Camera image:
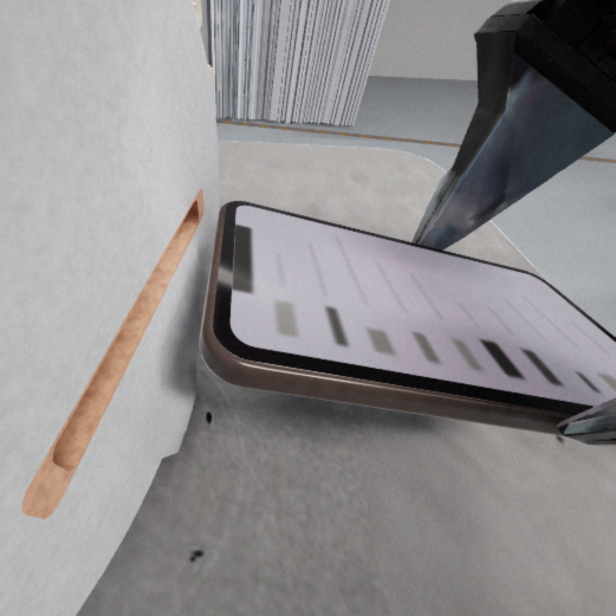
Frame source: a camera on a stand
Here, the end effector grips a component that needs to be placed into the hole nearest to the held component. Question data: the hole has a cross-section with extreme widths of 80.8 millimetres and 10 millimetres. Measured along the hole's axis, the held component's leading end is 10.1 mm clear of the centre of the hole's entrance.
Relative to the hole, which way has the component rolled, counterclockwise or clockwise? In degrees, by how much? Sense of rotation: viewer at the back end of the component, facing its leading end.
clockwise, 7°
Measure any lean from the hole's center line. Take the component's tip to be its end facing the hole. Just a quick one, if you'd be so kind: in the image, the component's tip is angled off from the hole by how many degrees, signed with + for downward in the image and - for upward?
-2°
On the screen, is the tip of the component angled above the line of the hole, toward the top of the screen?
Yes
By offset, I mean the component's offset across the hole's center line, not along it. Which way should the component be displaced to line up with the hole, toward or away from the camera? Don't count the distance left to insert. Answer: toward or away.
toward
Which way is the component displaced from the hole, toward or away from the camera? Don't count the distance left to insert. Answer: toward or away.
away
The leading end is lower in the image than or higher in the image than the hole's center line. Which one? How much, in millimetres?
higher, 11.5 mm
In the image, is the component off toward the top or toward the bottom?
Top
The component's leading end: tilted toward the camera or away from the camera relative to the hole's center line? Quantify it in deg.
toward, 15°
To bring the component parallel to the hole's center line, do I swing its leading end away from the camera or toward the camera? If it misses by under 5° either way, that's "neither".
away
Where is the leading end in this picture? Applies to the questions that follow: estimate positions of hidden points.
(211, 260)
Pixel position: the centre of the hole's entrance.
(153, 292)
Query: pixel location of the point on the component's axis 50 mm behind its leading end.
(357, 291)
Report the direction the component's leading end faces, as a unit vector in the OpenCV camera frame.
[-0.97, -0.20, -0.14]
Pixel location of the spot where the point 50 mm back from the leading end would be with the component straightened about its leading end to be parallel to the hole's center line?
(377, 286)
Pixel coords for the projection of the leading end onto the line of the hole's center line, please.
(191, 298)
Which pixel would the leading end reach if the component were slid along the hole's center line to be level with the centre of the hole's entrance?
(180, 255)
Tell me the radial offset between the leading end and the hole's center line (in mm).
20.3 mm
